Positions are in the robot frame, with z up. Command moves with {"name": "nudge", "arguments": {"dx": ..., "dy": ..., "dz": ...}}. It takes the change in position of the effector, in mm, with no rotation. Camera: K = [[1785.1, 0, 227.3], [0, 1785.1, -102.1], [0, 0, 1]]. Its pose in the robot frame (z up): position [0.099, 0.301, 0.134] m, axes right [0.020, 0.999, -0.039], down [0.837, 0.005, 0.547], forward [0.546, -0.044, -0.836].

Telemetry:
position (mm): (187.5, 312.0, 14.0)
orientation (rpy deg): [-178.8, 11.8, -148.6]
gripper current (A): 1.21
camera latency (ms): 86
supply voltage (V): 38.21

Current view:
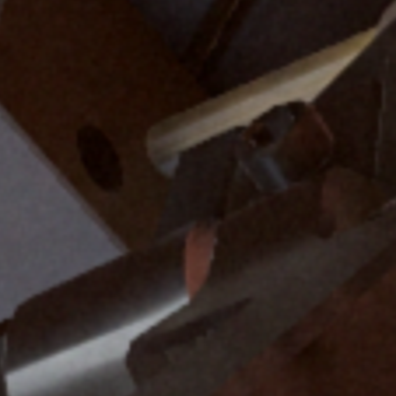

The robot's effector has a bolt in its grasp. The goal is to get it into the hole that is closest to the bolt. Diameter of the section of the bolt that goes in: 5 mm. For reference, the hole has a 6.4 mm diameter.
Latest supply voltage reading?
38.21 V
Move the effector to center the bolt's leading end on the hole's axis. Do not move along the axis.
{"name": "nudge", "arguments": {"dx": -5.1, "dy": -3.4, "dz": 5.8}}
